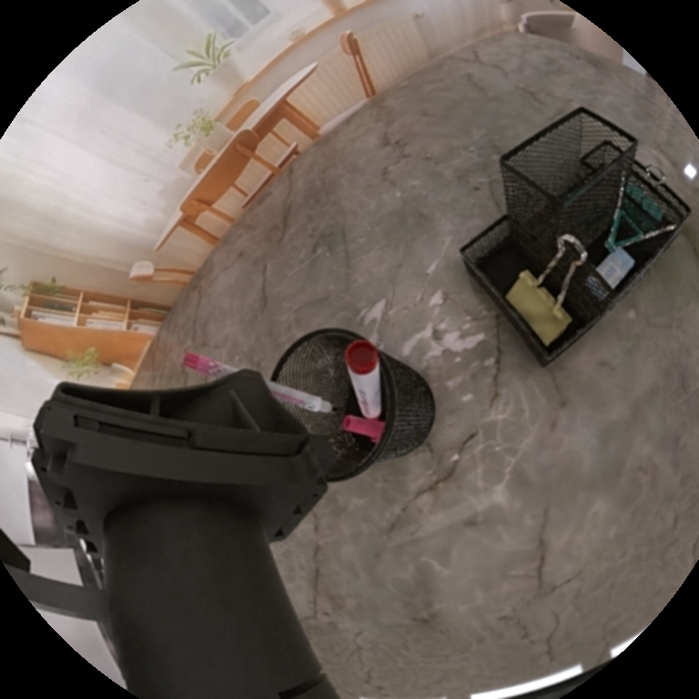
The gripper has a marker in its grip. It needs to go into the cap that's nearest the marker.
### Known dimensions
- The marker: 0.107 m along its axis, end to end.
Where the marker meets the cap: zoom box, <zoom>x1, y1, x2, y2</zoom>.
<zoom>260, 360, 360, 460</zoom>
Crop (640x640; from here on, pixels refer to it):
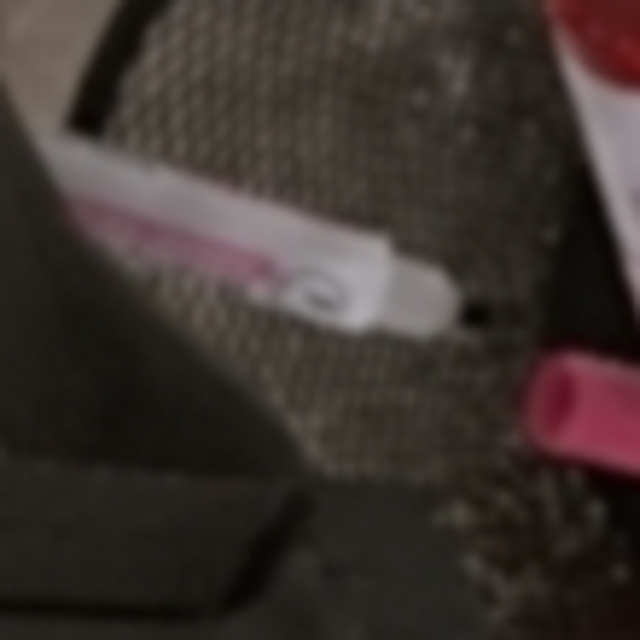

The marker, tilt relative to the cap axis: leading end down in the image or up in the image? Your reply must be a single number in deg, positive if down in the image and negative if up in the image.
1.3

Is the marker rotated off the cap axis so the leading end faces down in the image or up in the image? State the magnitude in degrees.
1.3° down

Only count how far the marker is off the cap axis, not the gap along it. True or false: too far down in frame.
False

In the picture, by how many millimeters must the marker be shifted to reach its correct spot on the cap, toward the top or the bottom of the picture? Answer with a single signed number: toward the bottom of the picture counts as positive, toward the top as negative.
+7 mm

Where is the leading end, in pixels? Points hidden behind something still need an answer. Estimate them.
(493, 323)

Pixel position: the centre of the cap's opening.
(551, 399)

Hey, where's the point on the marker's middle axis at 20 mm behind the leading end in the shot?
(328, 272)

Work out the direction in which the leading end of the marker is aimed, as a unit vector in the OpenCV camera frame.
[0.84, 0.35, 0.41]

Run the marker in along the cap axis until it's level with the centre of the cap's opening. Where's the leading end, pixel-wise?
(565, 342)

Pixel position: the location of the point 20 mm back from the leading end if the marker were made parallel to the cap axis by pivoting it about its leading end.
(329, 277)

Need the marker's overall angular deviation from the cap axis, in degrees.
2.0
